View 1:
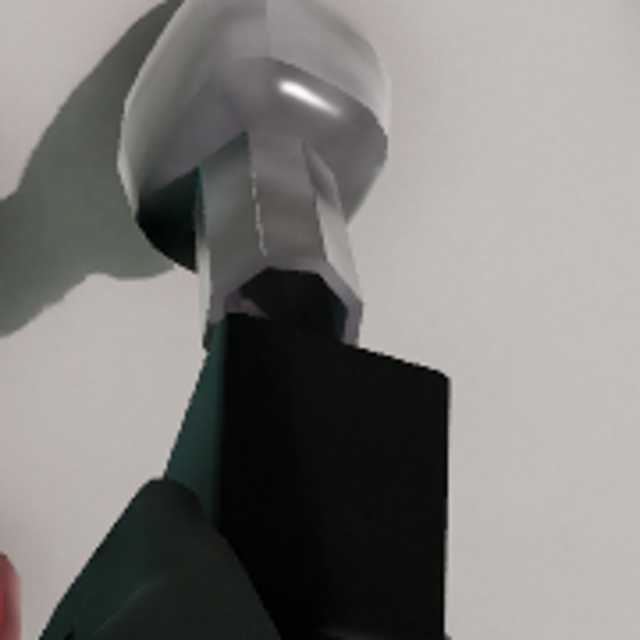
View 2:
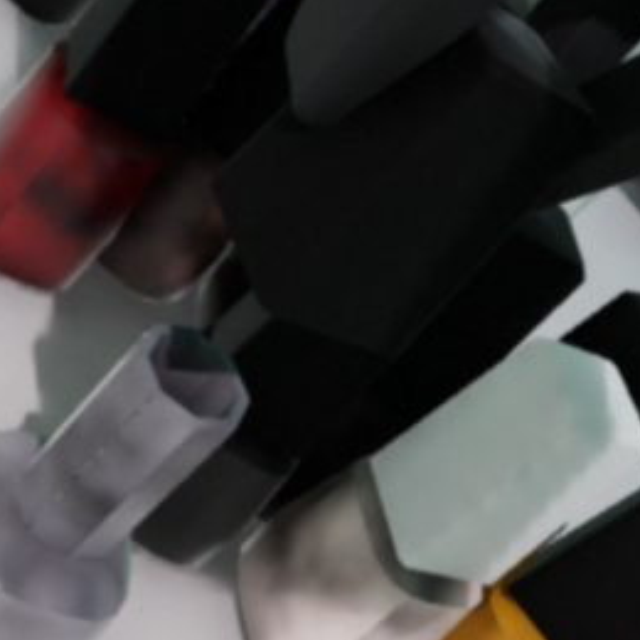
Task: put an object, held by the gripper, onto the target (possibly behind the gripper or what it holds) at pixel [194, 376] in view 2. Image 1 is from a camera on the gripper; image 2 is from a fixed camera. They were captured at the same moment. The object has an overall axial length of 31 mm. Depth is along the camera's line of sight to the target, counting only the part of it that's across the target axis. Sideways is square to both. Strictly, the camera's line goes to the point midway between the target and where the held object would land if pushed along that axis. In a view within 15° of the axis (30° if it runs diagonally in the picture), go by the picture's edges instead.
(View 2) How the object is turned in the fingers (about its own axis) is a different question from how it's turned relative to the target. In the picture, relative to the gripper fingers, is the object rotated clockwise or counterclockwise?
It's rotated counterclockwise.
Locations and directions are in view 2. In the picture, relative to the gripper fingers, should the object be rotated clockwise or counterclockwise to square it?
It should be rotated clockwise.
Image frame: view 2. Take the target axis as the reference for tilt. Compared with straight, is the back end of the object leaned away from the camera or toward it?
Away from the camera
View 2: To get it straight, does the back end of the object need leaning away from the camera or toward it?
Toward the camera
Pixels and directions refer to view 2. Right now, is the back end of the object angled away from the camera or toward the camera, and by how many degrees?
Away from the camera, 6 degrees
